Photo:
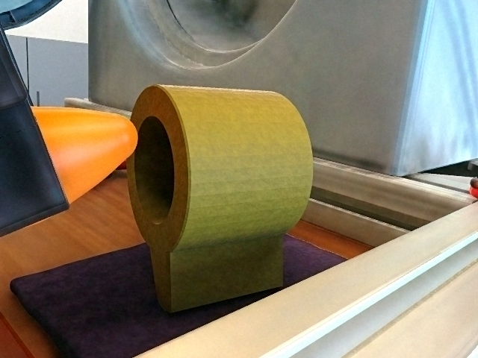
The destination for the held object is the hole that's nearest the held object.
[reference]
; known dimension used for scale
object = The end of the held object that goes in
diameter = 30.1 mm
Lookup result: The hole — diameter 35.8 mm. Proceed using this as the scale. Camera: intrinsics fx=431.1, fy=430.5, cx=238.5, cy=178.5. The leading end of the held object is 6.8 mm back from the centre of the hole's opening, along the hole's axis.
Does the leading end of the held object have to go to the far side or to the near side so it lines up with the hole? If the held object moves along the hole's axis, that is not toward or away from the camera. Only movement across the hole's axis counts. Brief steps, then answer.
Leading end at (135, 130), hole at (152, 170)
Gap along the axis ≈ 6.8 mm
Pushed straight in, it lands at (156, 130)
Its miss has a component of 5.9 px to the near side
Scale that way ≈ 1.13 px/mm
Offset = 5.9 / 1.13 = 5.2 mm
Answer: Far side
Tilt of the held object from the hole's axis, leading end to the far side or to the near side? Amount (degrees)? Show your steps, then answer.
If it were straight, the held object would be seen about 71° from end-on
It's seen about 76° from end-on
Its rear end leans 76 - 71 = 5° to the far side, so its leading end points to the near side
Answer: Near side, 5 degrees
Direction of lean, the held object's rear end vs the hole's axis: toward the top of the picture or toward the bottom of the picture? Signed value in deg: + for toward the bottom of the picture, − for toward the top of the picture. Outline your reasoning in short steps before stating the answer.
Leading end at (135, 130)
20 mm back along its center line: (71, 150)
If it were straight, that would be at (67, 130)
The difference has a component of 20.1 px toward the bottom of the picture
At about 3.48 px/mm, that's 20.1 / 3.48 = 5.8 mm
Its rear end leans asin(5.8 / 20) = 17° that way, so its leading end points toward the top of the picture
Answer: +17
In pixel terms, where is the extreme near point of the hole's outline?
(174, 172)
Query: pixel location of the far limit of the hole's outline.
(134, 169)
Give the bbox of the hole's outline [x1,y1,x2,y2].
[134, 115, 174, 224]
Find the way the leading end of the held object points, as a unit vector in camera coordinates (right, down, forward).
[0.85, -0.34, 0.41]
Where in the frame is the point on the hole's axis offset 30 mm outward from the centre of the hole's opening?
(55, 175)
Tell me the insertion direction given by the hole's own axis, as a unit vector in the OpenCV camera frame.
[0.85, -0.06, 0.53]
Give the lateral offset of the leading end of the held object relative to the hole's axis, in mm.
13.9 mm
